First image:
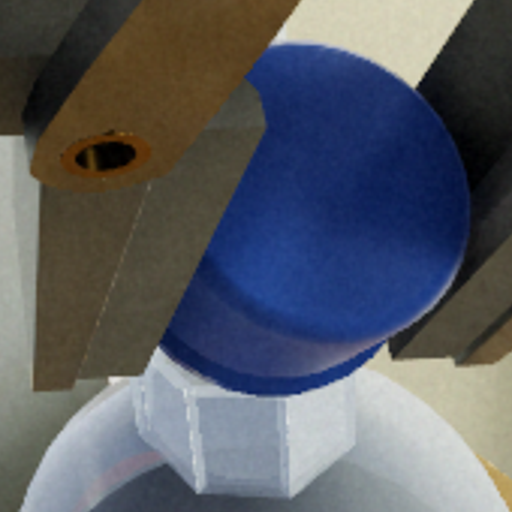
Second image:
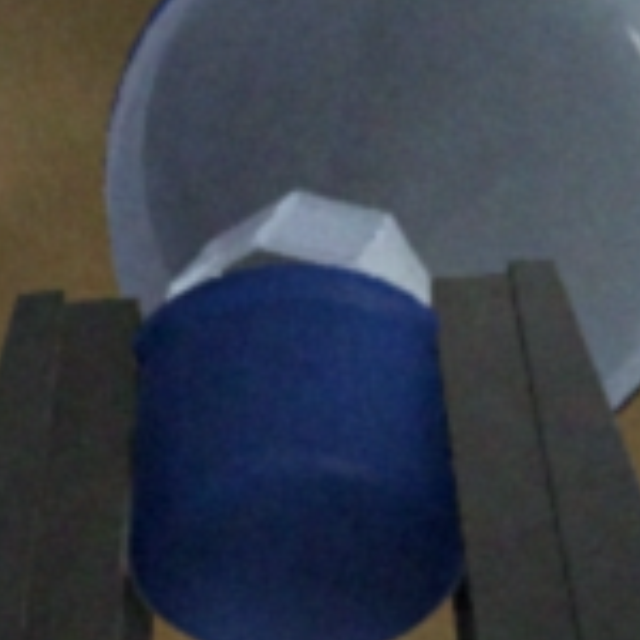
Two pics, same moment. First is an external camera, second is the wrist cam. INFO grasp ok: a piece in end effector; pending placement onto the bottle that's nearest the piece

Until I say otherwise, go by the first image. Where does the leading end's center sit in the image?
(257, 240)

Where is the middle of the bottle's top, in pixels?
(236, 302)

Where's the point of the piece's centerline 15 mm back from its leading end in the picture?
(297, 202)

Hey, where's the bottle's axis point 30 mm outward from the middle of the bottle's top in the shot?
(220, 111)

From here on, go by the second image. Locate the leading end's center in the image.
(290, 389)

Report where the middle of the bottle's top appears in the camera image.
(280, 365)

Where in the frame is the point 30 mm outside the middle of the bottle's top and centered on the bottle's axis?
(207, 468)

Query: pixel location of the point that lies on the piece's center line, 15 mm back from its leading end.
(294, 507)

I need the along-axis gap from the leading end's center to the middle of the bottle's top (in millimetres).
9.1

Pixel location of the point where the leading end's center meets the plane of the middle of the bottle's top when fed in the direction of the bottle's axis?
(309, 360)

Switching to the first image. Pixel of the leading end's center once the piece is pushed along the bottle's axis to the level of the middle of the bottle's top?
(261, 294)

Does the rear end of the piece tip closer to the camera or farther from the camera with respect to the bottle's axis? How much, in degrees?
27° closer

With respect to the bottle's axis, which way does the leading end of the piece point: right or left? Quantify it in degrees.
16° left

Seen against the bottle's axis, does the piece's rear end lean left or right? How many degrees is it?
16° right

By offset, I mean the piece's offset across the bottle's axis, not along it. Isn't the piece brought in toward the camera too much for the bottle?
No

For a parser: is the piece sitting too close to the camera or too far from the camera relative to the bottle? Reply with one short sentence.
It is too far from the camera.

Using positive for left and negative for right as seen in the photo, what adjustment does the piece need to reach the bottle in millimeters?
+2.9 mm

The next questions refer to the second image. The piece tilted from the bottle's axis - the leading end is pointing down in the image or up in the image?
Up
